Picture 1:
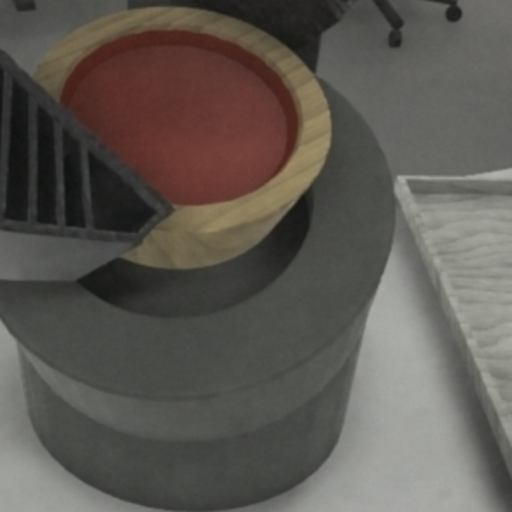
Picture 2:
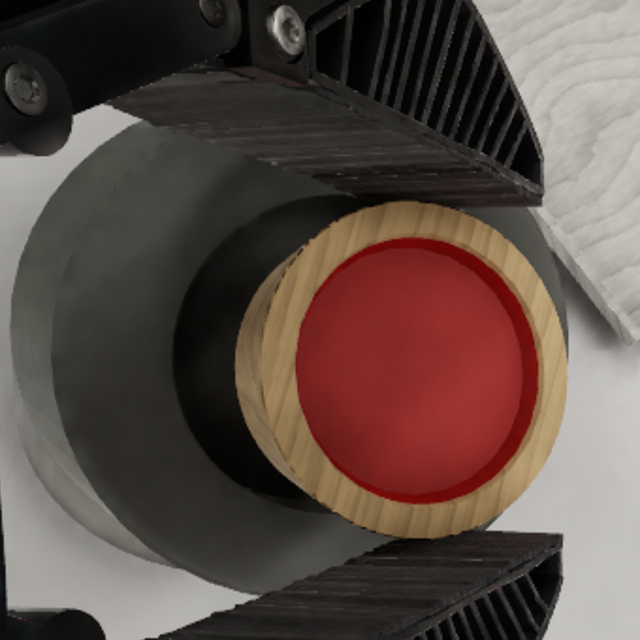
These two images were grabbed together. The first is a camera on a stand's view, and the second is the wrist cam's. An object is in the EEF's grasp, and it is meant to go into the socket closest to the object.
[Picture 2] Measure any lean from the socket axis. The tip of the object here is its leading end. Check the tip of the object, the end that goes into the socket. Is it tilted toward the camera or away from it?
Toward the camera

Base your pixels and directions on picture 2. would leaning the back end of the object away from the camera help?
no

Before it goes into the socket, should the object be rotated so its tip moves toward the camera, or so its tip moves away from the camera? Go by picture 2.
It should be rotated so its tip moves away from the camera.

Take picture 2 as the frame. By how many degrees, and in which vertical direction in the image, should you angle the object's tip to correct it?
11° up

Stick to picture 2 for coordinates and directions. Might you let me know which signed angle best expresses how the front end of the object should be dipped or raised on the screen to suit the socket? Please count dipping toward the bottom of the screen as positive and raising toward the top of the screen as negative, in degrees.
-11°

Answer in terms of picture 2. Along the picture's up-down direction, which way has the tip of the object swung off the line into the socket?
Downward

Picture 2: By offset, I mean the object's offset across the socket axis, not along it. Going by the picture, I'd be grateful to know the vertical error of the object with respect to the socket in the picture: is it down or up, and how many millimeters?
Down, 0.8 mm

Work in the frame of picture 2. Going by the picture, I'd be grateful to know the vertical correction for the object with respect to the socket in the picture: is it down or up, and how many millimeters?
Up, 0.8 mm

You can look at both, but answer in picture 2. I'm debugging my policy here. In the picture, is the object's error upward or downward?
Downward
